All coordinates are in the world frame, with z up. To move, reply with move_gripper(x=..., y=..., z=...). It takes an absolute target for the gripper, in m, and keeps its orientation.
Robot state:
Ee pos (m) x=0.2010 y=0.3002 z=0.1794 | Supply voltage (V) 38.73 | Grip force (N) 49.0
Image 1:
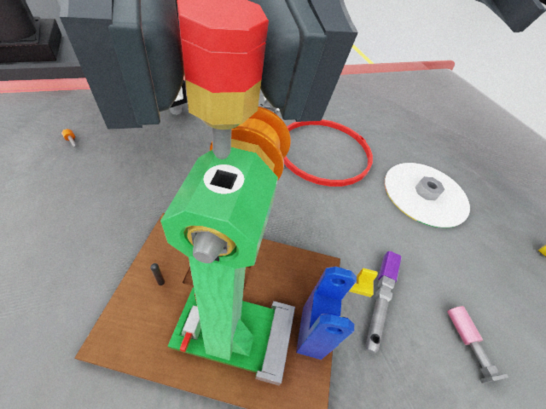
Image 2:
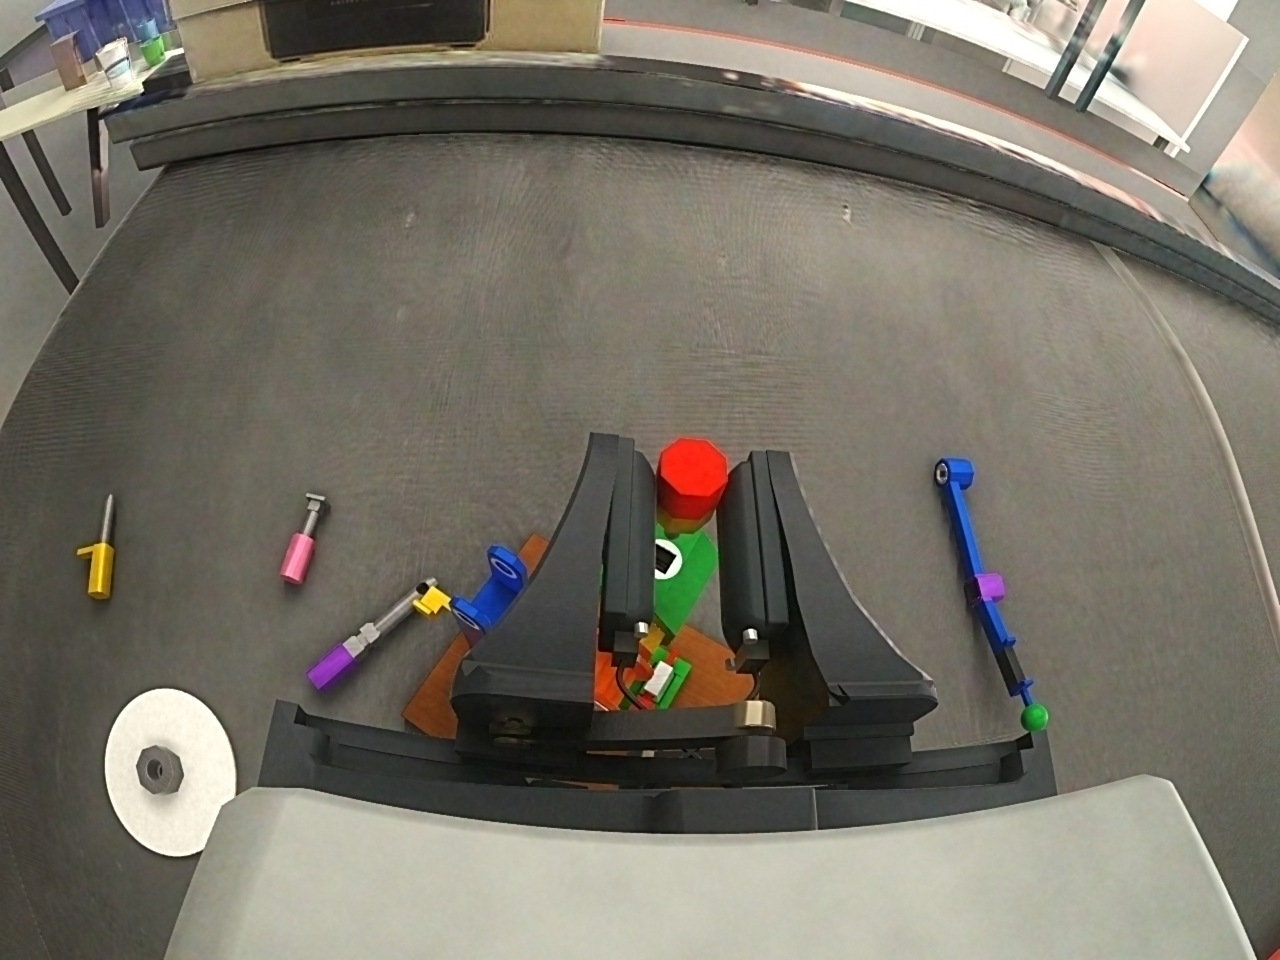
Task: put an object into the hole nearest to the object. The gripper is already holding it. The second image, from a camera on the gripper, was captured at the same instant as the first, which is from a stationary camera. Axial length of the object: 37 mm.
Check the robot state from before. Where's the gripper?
x=0.2010 y=0.3002 z=0.1794
